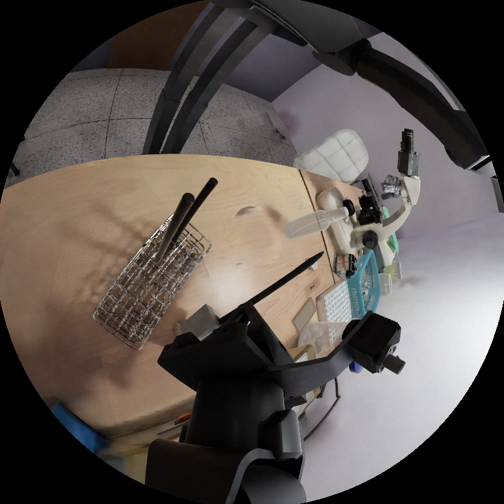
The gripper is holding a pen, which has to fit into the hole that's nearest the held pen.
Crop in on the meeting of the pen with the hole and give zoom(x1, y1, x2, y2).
zoom(160, 280, 260, 380)
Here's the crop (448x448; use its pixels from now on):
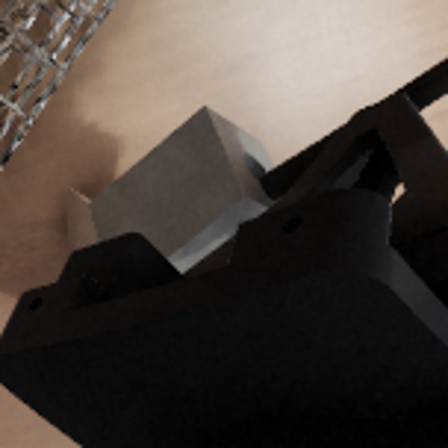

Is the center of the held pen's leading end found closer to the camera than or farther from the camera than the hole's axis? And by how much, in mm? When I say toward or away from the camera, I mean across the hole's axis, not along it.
Can't tell exactly from this view: somewhere between 13 mm closer and 2 mm closer. I'd look again from closer, or from another side.

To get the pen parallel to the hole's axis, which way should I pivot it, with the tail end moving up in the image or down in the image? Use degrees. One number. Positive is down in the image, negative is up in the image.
-8

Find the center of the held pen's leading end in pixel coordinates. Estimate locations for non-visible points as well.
(267, 189)

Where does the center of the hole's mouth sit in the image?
(257, 170)

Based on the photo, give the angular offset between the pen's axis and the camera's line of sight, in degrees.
72 deg

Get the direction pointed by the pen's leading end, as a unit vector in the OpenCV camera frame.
[-0.83, 0.55, -0.06]

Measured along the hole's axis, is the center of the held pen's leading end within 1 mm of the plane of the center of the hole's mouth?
Yes

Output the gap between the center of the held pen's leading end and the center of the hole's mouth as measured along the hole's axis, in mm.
1 mm

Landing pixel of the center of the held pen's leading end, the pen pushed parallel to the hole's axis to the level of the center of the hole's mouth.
(264, 191)

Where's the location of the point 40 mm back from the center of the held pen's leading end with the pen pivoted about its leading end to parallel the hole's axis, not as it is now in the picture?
(385, 91)

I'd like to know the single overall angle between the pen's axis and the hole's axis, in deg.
8 deg
